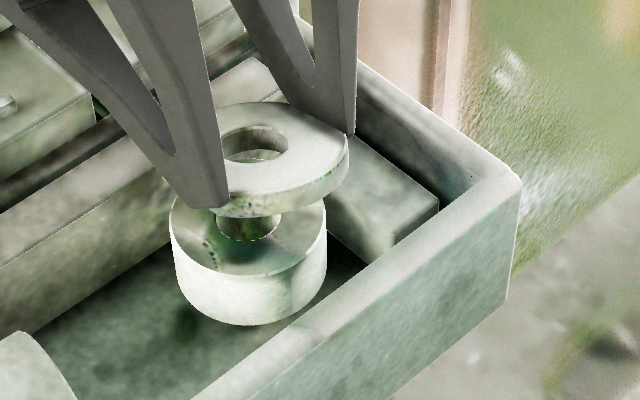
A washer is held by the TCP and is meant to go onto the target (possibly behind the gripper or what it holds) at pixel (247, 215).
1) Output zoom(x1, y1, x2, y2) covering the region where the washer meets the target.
zoom(100, 30, 430, 360)
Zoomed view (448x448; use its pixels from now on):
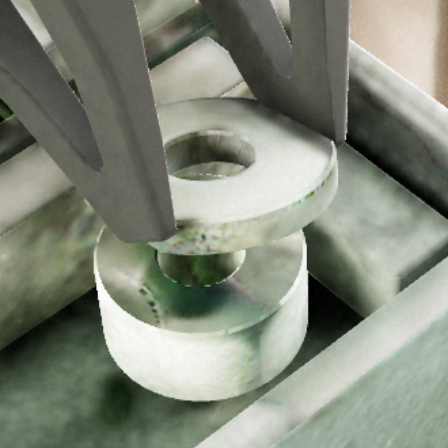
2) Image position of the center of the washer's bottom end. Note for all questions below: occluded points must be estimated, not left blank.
[211, 188]
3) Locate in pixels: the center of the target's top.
[199, 251]
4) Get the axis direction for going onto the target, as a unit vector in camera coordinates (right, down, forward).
[0.02, 0.66, 0.75]
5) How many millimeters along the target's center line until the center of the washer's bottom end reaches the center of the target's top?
16.4 mm
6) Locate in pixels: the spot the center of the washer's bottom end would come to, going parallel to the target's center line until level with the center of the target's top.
[215, 247]
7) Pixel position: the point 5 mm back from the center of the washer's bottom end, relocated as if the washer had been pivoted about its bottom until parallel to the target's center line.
[209, 169]
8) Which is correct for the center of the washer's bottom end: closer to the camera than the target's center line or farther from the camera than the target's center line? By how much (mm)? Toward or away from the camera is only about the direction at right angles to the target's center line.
0.6 mm farther
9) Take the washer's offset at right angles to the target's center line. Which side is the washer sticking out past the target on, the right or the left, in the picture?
right
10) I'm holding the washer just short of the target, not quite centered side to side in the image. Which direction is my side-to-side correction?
Leftward.
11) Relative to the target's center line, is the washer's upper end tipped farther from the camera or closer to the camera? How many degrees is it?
17° farther
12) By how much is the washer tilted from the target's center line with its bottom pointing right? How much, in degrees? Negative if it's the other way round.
+1
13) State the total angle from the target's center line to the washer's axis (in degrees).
17
